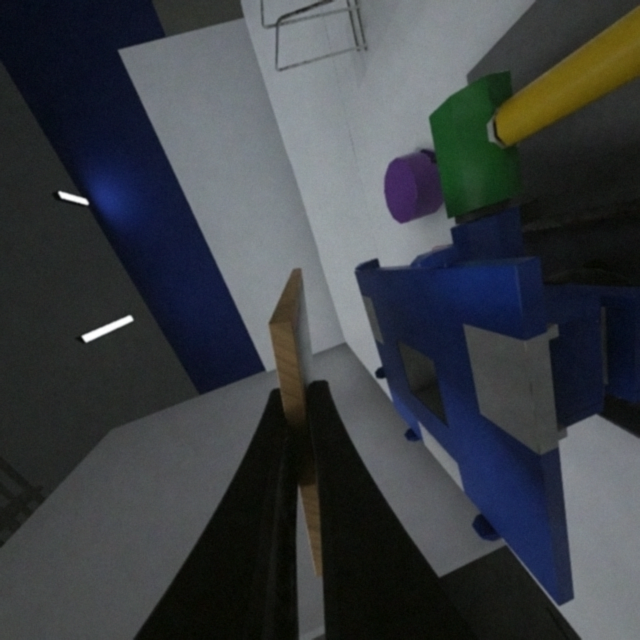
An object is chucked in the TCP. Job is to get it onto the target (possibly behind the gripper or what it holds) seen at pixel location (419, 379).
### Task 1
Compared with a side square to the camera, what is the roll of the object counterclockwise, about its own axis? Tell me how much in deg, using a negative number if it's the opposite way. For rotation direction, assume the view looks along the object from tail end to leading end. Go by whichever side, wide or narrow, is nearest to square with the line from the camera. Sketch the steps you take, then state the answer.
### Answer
Across its leading end, its midline runs from (298, 281) to (322, 455)
Square to the camera, that would run from (302, 288) to (324, 496)
So it's rolled about 34° clockwise
Answer: -34

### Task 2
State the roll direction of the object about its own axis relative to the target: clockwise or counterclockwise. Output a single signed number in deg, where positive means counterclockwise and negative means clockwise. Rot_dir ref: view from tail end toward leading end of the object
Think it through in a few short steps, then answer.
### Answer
Across its leading end, its midline runs from (298, 281) to (322, 455)
Matched to the target, that would run from (299, 280) to (322, 464)
So it's rolled about 7° clockwise
Answer: -7

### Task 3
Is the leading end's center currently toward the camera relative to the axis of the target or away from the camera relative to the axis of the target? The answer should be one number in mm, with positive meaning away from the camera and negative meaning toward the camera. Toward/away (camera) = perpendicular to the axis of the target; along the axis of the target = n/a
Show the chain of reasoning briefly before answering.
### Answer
Leading end at (312, 381), target at (419, 379)
Gap along the axis ≈ 50.0 mm
Pushed straight on, it lands at (394, 348)
Its miss has a component of 8.3 px away from the camera
Scale that way ≈ 0.66 px/mm
Offset = 8.3 / 0.66 = 12.6 mm
Answer: 12.6

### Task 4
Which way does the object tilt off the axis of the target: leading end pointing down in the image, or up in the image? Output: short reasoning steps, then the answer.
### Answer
Leading end at (312, 381)
10 mm back along its center line: (294, 383)
If it were straight, that would be at (294, 387)
The difference has a component of 4.6 px up in the image
At about 1.87 px/mm, that's 4.6 / 1.87 = 2.5 mm
Its tail end leans asin(2.5 / 10) = 14° that way, so its leading end points down in the image
Answer: Down

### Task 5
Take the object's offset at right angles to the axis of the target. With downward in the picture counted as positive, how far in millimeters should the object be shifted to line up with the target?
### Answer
+19.0 mm
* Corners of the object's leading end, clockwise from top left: (301, 267), (317, 398), (330, 575), (291, 320)
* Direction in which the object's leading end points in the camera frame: [0.99, -0.11, 0.02]
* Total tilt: 14°
